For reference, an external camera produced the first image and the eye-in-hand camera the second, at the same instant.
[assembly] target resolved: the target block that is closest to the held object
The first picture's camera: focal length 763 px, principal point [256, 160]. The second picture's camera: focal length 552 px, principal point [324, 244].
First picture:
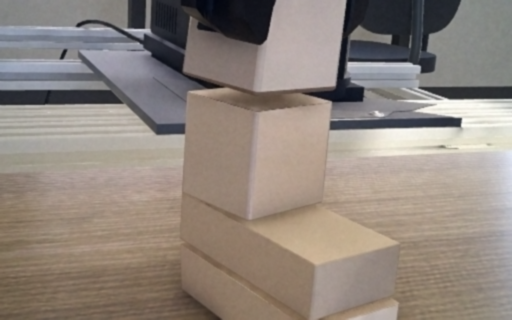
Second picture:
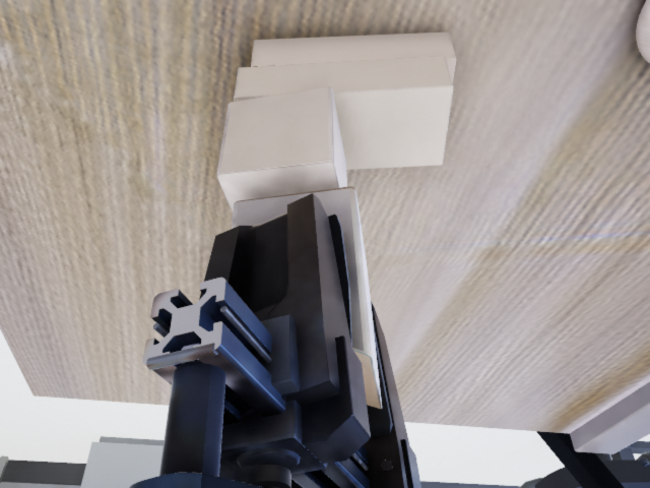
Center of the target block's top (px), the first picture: [260, 96]
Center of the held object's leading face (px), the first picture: [258, 82]
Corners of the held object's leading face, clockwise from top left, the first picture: [180, 74], [262, 70], [337, 91], [254, 98]
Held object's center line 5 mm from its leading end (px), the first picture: [260, 64]
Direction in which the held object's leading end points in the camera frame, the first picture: [-0.10, 0.96, 0.28]
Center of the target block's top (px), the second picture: [287, 209]
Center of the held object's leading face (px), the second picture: [303, 233]
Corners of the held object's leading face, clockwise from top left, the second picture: [229, 199], [355, 183], [366, 262], [259, 274]
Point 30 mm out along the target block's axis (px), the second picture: [283, 309]
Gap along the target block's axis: 4.8 mm
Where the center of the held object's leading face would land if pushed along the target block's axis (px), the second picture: [303, 219]
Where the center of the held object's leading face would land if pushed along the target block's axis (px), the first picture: [257, 100]
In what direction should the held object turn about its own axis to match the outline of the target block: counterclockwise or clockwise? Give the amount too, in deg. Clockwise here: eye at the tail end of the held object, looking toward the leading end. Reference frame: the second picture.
Counterclockwise, 0.6°
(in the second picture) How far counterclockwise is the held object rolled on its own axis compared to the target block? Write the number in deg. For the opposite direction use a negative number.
-0.6
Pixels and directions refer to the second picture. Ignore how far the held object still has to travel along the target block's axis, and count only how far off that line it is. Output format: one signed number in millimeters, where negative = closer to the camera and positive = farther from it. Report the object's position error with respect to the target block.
3.5
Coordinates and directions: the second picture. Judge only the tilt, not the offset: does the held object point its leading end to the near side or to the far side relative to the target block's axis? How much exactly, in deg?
Far side, 1.3°
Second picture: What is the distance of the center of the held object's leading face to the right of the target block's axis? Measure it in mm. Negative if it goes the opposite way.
+4.2
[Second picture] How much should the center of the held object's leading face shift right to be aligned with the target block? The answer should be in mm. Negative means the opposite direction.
-4.2
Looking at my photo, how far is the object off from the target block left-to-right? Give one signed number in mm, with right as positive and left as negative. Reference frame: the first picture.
-0.8 mm
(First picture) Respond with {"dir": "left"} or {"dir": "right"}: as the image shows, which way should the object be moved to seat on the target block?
{"dir": "right"}
